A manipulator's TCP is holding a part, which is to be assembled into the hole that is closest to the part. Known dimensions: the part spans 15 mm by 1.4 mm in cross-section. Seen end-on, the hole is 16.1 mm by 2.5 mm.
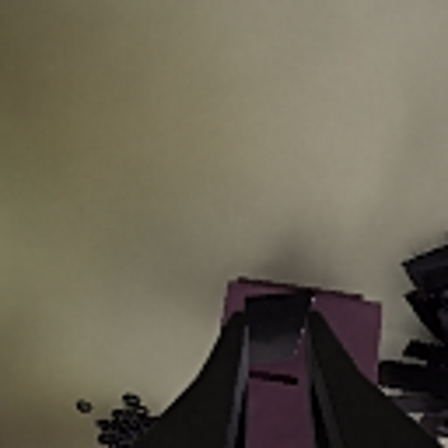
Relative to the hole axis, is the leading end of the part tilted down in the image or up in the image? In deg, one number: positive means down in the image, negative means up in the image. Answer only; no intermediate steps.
+1.2

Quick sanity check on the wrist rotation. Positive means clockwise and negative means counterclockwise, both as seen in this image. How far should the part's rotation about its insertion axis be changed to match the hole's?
14.2°

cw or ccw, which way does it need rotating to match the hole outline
cw

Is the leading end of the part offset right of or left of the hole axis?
Left

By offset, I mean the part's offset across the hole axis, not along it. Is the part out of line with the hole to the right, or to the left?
left

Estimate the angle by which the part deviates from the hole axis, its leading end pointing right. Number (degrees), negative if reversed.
-0.3
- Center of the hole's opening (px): (272, 377)
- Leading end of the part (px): (267, 361)
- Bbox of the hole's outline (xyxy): [245, 369, 298, 384]
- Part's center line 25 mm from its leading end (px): (271, 337)

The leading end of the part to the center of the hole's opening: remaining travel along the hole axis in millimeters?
Unclear from nearly end-on: about 10 to 33 mm. A side view would help.
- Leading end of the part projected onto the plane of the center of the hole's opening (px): (265, 370)
